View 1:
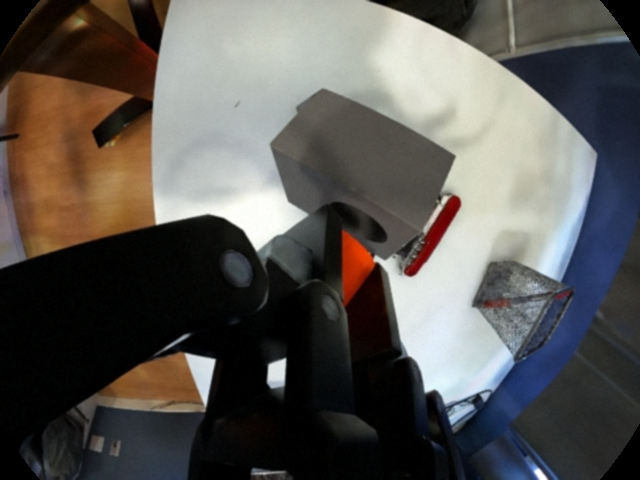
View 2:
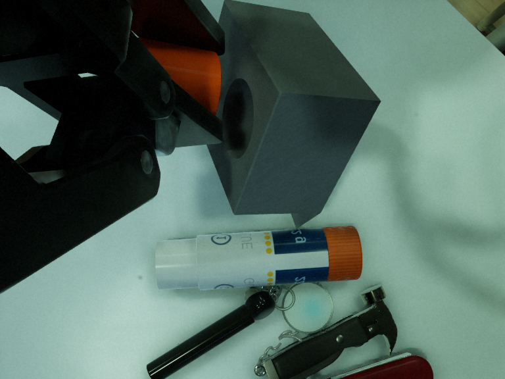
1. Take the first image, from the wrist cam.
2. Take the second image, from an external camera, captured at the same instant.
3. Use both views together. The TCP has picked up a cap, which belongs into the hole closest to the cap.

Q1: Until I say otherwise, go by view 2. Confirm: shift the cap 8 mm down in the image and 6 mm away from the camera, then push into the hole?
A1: No. Swing the cap's tail end 4 deg down in the image and 3 deg towards the camera, pivoting on its leading end. Then make that move, and slide it straight in.
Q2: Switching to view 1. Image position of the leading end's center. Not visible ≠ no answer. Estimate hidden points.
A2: (344, 245)
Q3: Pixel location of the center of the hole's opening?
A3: (357, 223)
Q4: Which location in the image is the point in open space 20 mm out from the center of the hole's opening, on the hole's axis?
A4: (332, 263)
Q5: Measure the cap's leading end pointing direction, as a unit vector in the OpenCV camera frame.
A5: [0.61, -0.76, 0.24]
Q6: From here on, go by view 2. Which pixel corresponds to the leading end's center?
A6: (207, 93)
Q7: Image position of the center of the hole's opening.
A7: (236, 118)
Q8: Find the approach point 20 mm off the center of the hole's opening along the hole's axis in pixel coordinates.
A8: (181, 115)
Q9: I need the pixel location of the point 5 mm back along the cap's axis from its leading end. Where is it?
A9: (192, 91)
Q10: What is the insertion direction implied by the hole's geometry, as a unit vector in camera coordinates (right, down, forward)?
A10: [0.91, 0.00, 0.42]
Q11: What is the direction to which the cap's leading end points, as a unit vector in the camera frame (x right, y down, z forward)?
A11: [0.92, 0.08, 0.39]
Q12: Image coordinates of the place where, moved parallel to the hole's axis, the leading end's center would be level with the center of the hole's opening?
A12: (245, 97)
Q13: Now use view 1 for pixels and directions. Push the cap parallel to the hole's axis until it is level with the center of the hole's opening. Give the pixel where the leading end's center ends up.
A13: (362, 216)
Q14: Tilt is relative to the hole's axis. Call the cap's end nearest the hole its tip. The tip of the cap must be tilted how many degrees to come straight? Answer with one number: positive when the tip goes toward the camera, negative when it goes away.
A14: +2°
